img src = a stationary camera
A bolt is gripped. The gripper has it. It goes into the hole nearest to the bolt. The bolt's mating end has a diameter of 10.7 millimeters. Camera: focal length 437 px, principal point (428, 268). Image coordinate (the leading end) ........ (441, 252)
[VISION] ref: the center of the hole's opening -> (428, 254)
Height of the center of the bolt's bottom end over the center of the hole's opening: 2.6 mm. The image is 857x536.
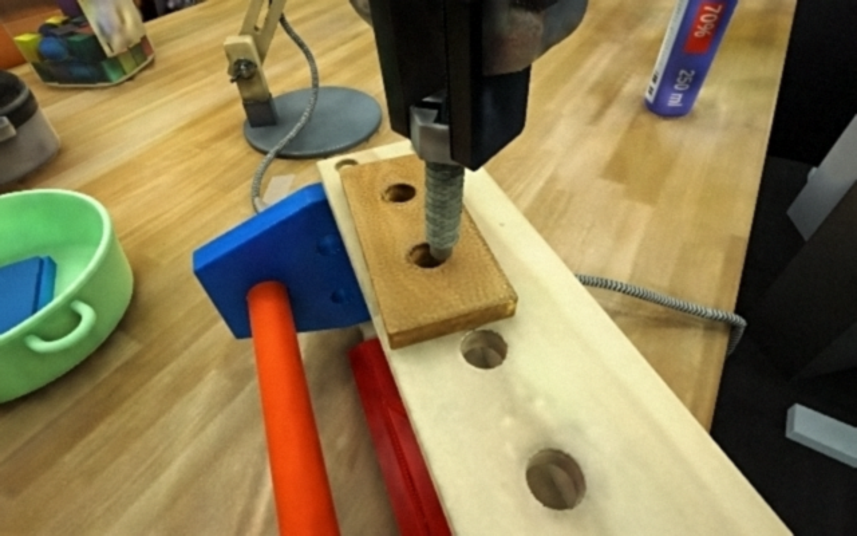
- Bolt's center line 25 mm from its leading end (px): (443, 192)
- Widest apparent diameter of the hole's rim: 36 px
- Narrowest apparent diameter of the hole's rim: 25 px
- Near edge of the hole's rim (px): (428, 267)
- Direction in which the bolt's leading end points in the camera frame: [-0.01, 0.66, 0.75]
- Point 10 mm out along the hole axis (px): (427, 232)
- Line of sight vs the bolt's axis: 43°
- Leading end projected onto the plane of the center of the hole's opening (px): (441, 257)
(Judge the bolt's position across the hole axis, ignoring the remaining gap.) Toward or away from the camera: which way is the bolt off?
Toward the camera
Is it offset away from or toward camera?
Toward
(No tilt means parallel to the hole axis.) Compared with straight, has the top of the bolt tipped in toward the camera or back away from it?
It has tipped 2 degrees in toward the camera.
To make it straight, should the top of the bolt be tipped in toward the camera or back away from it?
It should be tipped 2 degrees back away from the camera.
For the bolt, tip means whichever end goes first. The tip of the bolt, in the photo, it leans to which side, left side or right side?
left
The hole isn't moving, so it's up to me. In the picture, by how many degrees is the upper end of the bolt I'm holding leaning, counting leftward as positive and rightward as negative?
-2°
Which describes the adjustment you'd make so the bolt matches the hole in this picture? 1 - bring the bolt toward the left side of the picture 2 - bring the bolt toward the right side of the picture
1
